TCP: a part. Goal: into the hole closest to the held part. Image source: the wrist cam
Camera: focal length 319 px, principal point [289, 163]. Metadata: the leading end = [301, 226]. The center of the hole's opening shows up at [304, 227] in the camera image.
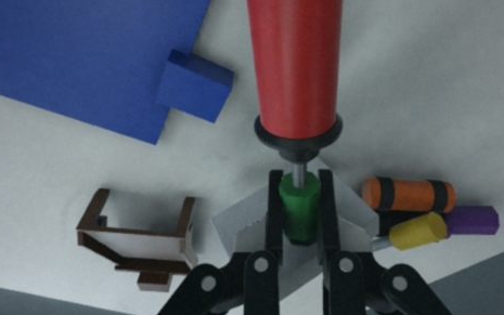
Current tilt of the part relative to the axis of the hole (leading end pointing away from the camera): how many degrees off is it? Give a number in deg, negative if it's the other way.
-4
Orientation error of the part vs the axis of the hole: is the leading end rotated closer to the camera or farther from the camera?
closer
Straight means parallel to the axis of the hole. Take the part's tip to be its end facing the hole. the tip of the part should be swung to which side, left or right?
right
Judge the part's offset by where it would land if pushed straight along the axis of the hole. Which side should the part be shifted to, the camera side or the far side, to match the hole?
The far side, 10 mm.
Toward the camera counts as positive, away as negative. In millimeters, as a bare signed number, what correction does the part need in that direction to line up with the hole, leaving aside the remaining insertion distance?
-10
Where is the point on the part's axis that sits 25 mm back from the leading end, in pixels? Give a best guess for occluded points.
[300, 188]
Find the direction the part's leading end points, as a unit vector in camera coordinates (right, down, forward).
[0.04, 0.76, 0.64]
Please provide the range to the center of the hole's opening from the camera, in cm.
17.1 cm
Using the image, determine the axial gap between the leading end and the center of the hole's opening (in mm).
16
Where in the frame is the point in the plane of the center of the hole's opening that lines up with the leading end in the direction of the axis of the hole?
[306, 244]
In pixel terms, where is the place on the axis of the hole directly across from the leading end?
[298, 209]
